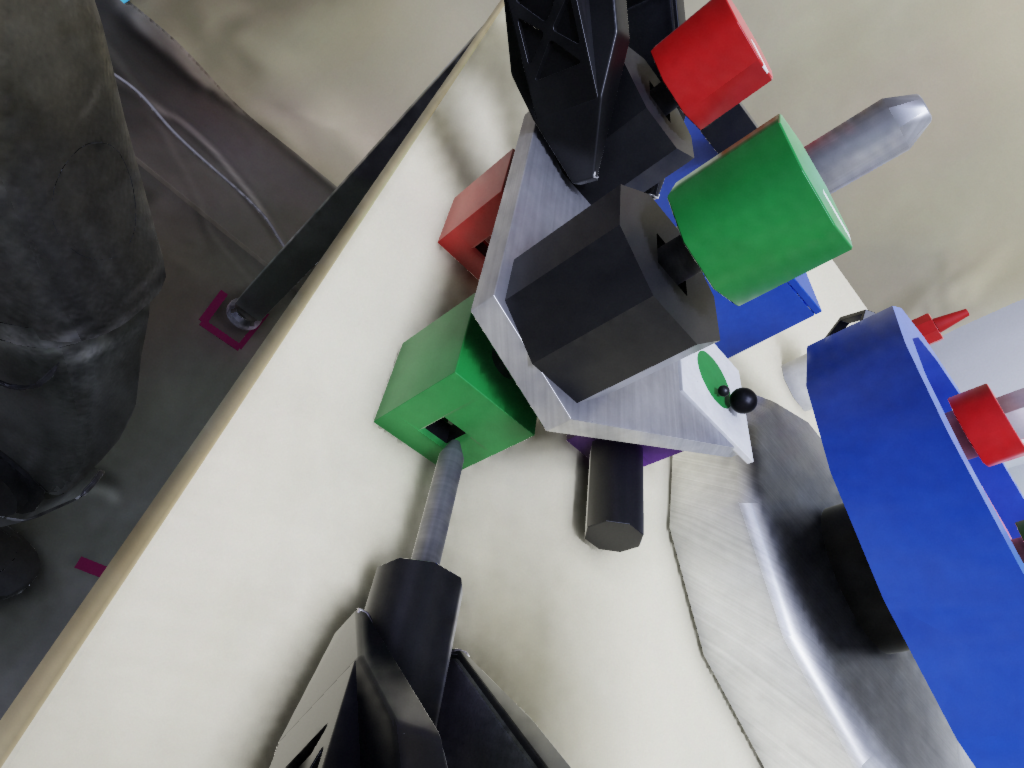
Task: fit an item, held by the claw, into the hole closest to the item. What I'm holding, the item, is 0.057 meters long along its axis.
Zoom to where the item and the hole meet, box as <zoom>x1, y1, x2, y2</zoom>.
<zoom>350, 420, 540, 610</zoom>
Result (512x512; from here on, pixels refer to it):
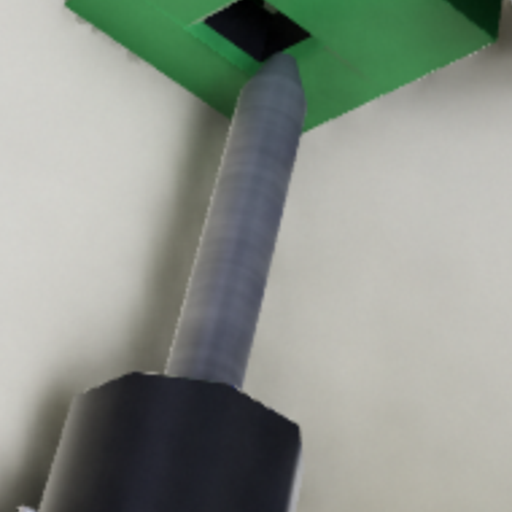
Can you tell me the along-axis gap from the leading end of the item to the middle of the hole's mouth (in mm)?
2.7 mm
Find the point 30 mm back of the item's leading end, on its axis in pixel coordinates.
[188, 439]
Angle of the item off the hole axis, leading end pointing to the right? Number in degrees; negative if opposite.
0
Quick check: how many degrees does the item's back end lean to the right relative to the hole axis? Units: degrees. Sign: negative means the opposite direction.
0
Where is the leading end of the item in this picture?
[284, 58]
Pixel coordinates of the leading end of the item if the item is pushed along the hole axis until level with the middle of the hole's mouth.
[291, 30]
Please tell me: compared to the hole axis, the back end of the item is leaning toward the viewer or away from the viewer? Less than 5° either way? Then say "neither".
neither
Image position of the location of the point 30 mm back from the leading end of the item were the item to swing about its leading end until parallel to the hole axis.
[185, 436]
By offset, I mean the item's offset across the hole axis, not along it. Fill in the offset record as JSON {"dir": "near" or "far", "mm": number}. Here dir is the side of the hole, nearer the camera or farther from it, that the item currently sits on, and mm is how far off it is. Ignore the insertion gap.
{"dir": "near", "mm": 1.5}
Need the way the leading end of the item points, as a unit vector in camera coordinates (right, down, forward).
[0.13, -0.72, 0.68]
